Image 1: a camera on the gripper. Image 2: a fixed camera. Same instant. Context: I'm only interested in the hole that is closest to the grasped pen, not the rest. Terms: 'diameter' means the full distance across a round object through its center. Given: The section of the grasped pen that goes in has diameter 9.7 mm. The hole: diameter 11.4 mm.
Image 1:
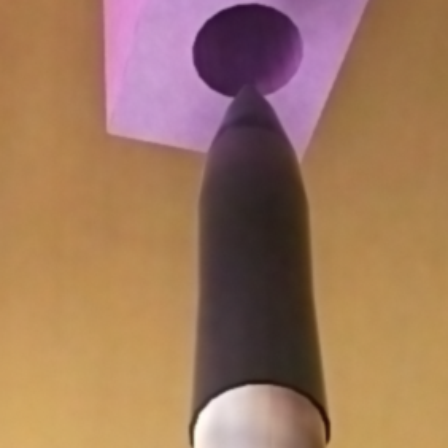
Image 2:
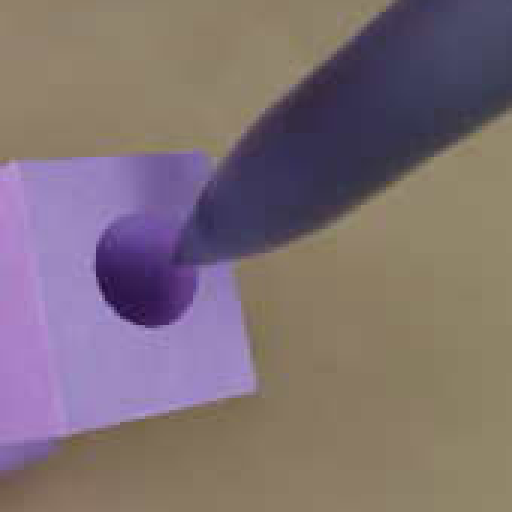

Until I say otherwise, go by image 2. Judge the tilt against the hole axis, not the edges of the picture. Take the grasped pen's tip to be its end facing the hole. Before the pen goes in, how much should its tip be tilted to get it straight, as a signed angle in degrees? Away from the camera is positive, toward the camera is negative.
-5°

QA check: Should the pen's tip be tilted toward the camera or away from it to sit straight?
The tip should be tilted 5° toward the camera.

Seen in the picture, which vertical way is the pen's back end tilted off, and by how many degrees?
Up, 8°

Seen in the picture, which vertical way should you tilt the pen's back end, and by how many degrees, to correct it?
Down, 8°
